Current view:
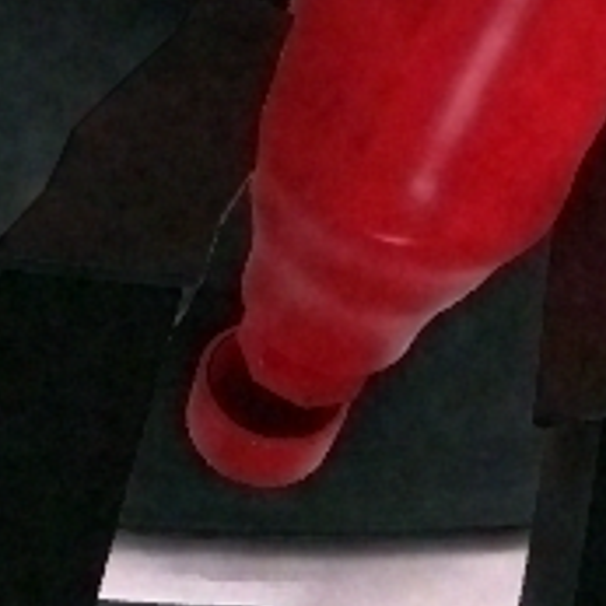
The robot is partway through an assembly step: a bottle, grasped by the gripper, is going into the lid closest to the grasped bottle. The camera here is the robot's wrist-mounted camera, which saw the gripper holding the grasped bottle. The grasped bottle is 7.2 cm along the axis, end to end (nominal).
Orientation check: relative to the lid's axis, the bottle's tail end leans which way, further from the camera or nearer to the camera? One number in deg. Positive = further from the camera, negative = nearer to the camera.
0

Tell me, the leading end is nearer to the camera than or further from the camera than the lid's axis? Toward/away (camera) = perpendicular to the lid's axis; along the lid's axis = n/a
nearer

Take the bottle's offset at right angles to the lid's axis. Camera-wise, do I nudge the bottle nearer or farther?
farther

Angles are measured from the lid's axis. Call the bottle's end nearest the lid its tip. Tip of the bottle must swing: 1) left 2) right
2

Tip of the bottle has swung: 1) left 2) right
1
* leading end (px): [305, 350]
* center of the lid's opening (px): [275, 380]
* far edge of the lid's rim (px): [294, 333]
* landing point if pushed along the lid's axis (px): [272, 430]
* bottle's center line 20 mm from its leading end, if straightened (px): [354, 230]
